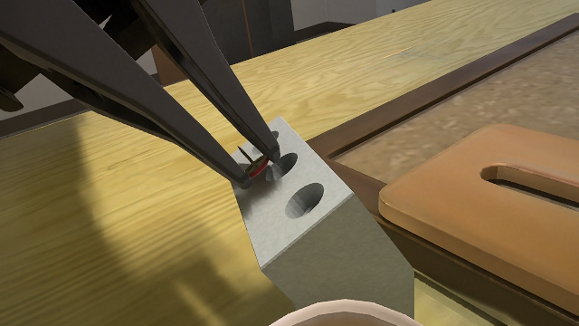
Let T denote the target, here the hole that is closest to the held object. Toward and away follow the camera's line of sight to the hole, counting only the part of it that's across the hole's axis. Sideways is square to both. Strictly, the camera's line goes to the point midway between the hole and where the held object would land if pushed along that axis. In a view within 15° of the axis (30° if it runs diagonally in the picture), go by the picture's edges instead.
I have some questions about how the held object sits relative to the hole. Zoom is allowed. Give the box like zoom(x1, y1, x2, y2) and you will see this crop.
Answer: zoom(210, 130, 320, 240)
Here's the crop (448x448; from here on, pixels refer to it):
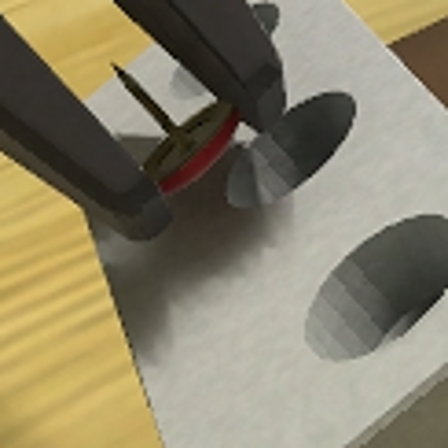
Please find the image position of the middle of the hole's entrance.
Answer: [290, 148]
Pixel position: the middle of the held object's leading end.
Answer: [204, 165]
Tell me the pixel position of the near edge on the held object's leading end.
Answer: [214, 179]
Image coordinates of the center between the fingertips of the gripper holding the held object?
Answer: [213, 161]
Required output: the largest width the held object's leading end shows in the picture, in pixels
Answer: 131 px
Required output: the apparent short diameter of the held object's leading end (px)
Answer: 32 px
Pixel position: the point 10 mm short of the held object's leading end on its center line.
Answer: [118, 70]
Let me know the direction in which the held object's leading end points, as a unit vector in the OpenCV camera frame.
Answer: [0.63, 0.72, 0.28]
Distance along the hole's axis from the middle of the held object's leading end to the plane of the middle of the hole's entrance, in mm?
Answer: 3.1 mm
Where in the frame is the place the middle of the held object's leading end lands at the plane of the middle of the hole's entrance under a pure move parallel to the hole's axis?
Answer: [228, 192]
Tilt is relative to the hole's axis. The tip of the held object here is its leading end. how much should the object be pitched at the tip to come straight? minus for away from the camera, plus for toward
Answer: -9°
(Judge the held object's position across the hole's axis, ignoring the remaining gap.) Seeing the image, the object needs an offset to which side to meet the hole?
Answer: The right
